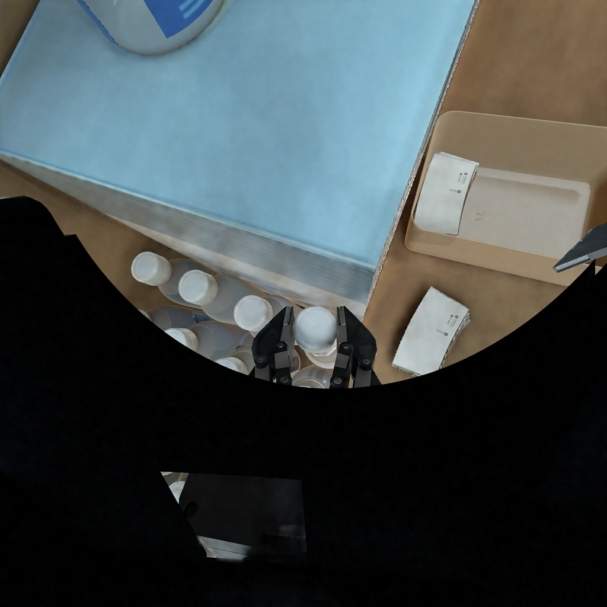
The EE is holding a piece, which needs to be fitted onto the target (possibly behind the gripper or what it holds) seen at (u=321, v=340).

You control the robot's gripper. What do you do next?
Tilt the piece's tail end 7 degrees left and 9 degrees down in the image, pivoting on its leading end. Shift the piece 1.9 mm right and 6.1 mm down in the image. Then push it straight on.
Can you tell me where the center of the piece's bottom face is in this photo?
[315, 332]
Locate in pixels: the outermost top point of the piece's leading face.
[315, 311]
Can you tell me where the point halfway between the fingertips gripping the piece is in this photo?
[315, 322]
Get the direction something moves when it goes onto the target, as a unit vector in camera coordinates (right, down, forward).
[0.19, 0.15, 0.97]
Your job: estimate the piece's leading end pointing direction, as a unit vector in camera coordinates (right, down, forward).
[0.07, 0.31, 0.95]
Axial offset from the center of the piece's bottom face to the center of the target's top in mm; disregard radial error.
Can't tell exactly when looking along the axis: probably 9 to 32 mm. A side view would help.
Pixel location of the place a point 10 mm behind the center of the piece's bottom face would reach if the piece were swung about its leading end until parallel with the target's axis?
[313, 331]
